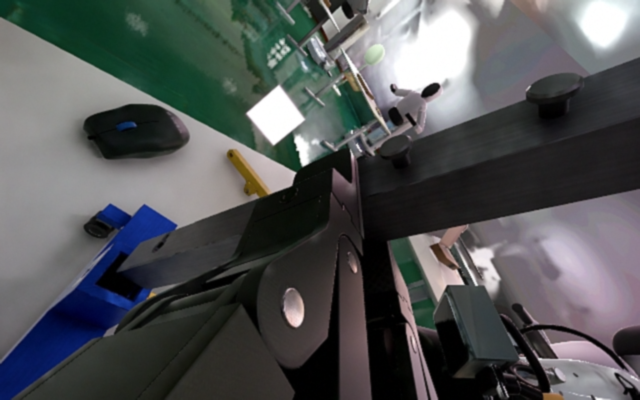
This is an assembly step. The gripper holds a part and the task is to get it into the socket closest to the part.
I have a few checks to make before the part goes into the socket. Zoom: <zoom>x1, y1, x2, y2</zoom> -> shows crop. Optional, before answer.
<zoom>10, 190, 210, 390</zoom>
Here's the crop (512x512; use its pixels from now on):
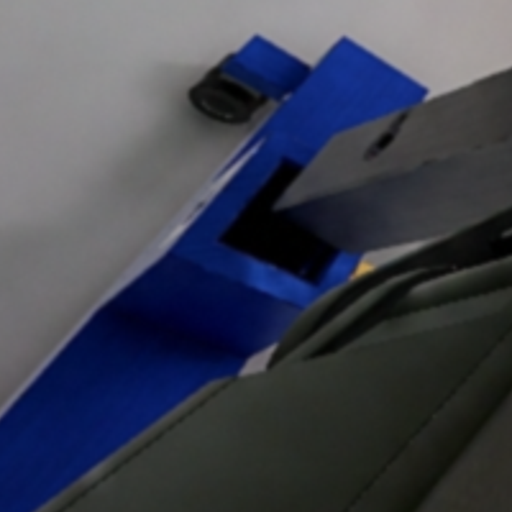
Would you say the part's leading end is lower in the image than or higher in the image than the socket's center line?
Higher
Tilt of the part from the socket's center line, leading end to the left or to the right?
Left
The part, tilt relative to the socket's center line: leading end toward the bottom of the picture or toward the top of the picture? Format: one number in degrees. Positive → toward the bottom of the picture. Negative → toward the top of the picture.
-7
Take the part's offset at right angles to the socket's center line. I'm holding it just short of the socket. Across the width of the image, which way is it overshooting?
To the right.
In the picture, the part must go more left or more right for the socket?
More left
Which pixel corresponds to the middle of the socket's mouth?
[299, 220]
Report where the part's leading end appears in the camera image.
[342, 194]
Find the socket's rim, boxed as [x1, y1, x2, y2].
[214, 157, 370, 284]
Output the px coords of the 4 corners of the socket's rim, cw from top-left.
[283, 157], [370, 202], [316, 284], [214, 240]
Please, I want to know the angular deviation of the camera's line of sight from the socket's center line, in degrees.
26 degrees
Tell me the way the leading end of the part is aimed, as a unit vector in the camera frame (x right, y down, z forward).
[-0.85, 0.27, 0.44]
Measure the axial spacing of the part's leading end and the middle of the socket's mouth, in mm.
11.3 mm
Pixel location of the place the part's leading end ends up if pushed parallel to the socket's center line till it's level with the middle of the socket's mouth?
[319, 210]
